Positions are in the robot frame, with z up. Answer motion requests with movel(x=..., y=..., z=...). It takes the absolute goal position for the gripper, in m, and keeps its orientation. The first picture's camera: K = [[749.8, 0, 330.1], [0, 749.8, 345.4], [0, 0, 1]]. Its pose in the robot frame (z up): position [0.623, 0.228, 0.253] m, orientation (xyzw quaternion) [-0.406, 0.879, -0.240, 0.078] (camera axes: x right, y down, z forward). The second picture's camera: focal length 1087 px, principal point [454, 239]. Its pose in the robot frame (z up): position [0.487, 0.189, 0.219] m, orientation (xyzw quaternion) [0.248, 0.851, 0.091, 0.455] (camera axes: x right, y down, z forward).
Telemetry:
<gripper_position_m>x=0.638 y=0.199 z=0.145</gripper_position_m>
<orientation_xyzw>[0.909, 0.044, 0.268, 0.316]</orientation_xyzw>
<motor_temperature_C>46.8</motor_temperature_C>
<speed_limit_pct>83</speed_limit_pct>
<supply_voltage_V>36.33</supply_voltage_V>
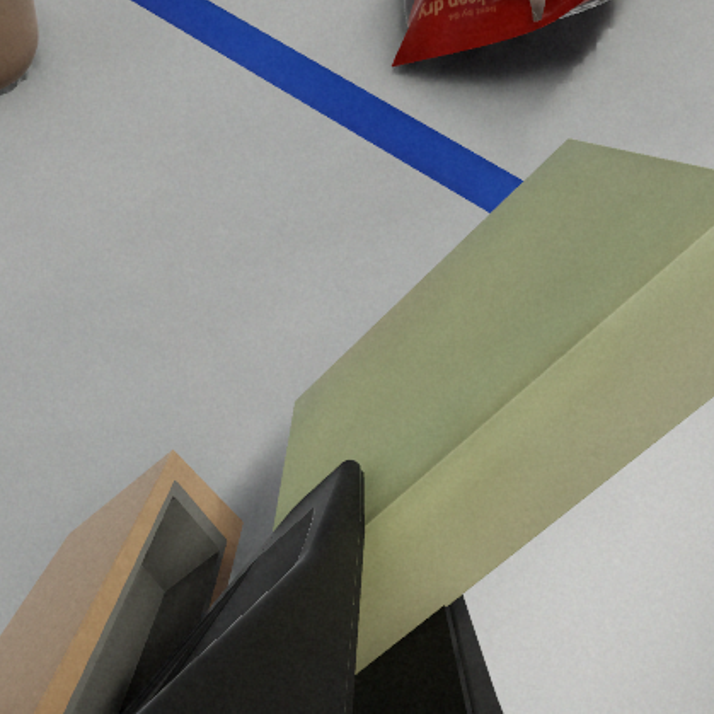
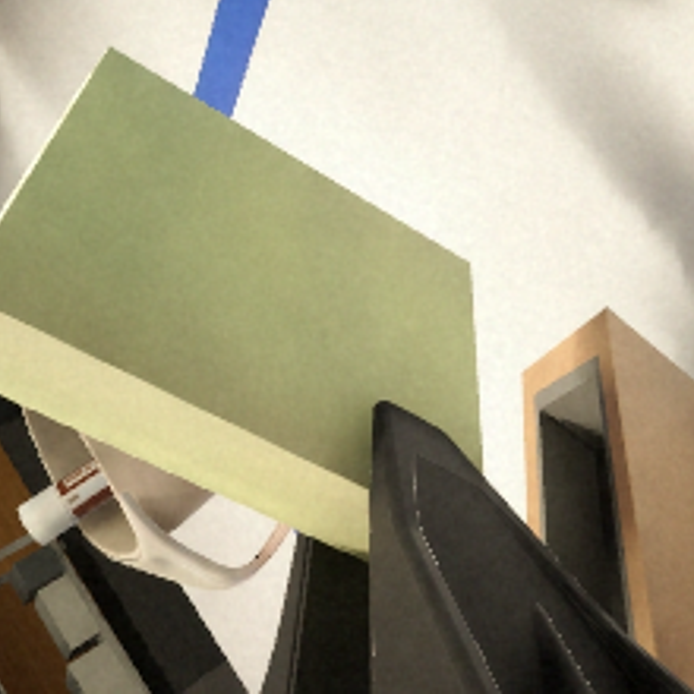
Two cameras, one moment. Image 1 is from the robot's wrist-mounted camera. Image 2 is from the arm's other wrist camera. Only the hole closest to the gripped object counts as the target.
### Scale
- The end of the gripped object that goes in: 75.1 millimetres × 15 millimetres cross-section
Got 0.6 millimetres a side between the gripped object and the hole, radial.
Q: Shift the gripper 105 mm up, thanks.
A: movel(x=0.638, y=0.199, z=0.250)
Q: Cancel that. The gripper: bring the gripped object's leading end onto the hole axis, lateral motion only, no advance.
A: movel(x=0.637, y=0.202, z=0.150)
